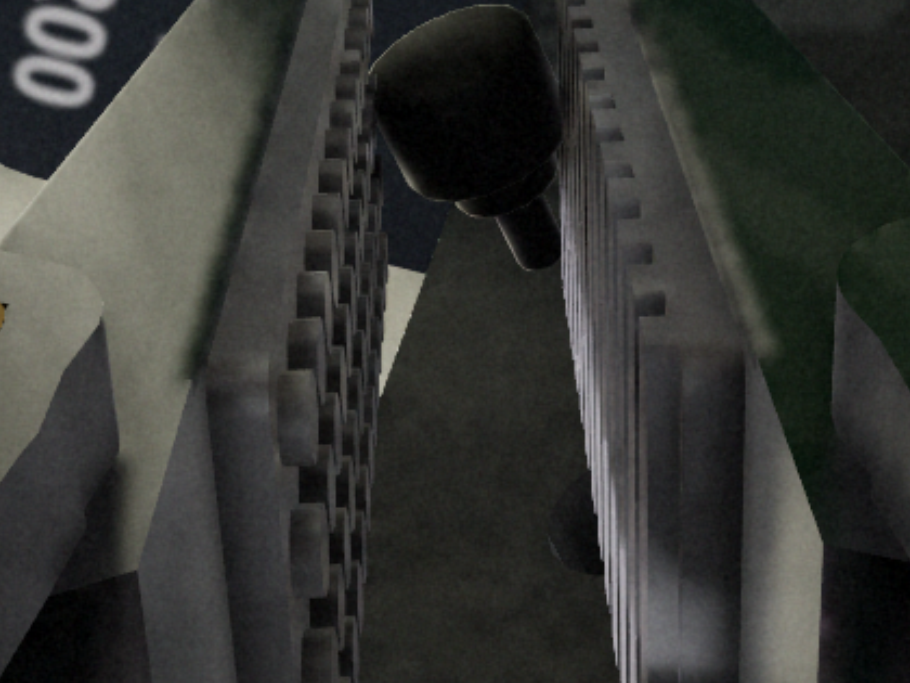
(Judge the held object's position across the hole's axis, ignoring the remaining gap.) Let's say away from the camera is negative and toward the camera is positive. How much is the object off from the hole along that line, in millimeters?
+2.9 mm

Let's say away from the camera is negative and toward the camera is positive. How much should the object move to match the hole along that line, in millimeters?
-2.9 mm

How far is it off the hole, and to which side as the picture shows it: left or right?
2.8 mm to the right

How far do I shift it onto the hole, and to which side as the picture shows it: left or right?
2.8 mm to the left
